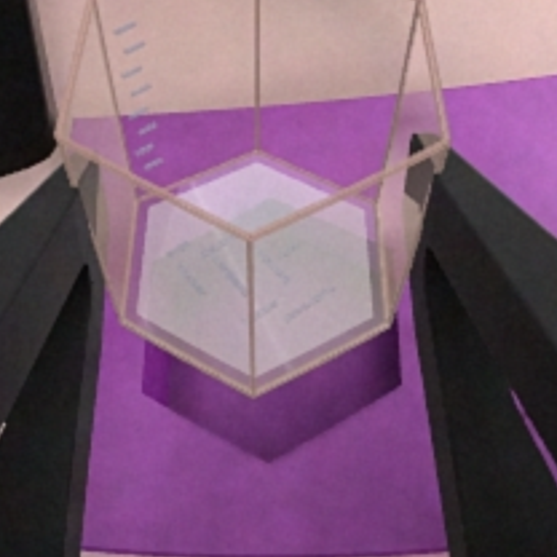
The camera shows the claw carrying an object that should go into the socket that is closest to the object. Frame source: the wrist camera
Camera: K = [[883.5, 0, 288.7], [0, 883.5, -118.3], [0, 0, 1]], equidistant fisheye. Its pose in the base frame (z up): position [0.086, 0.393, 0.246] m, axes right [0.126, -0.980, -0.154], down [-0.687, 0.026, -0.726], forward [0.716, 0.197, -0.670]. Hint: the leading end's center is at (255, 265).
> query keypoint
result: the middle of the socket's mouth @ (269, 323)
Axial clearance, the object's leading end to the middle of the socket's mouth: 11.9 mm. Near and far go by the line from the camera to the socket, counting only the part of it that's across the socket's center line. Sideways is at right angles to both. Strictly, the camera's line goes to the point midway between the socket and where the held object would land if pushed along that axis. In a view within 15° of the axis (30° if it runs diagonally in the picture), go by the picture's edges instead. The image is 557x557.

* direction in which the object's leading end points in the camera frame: [-0.02, 0.83, 0.55]
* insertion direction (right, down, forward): [0.15, 0.73, 0.67]
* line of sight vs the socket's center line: 21°
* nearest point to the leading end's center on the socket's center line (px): (255, 298)
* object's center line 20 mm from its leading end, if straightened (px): (227, 207)
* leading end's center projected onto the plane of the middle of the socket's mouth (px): (269, 293)
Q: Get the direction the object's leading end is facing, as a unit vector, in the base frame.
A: [-0.18, 0.15, -0.97]
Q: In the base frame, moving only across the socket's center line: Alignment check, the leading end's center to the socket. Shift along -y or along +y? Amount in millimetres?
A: 0.6 mm -y
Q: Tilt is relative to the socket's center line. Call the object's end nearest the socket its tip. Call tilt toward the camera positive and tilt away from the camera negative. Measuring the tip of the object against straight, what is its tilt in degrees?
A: +4°
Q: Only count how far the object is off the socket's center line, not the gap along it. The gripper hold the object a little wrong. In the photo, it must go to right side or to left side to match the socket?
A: Left side
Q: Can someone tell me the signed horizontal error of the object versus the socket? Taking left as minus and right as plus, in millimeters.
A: +2.4 mm
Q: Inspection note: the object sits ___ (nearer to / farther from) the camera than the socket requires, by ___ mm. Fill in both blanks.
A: Farther from, 4.7 mm
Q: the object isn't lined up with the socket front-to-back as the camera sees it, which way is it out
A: back, away from the camera
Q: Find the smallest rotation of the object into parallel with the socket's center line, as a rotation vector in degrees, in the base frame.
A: [-9, -11, 0]
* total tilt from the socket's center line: 14°
